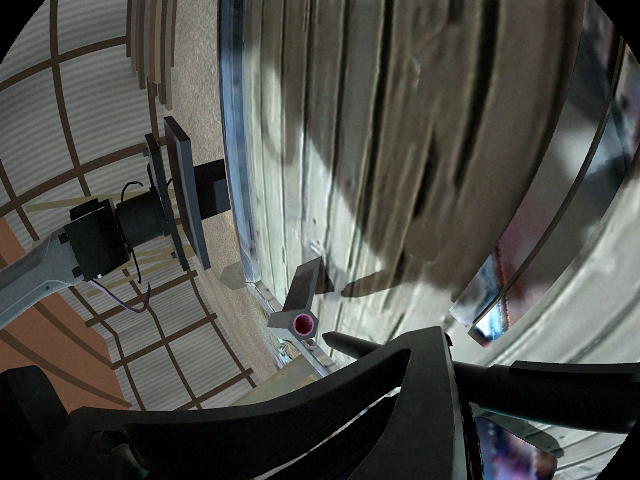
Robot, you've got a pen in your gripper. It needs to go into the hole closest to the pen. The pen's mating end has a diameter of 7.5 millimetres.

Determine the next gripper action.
Tilt the pen's rear end 6.3 degrees toward the top of the picture and 8.7 degrees away from the viewer, pivoting on its leading end. Move the pen 4.7 mm toward the top of the picture and 9.8 mm toward the viewer. Then push it straight in.
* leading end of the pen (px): [322, 335]
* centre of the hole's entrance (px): [303, 324]
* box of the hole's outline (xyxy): [294, 315, 312, 334]
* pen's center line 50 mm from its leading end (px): [377, 355]
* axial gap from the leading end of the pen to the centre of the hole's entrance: 1.2 mm
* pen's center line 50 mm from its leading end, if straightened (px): [396, 337]
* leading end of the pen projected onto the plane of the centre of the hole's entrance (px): [321, 335]
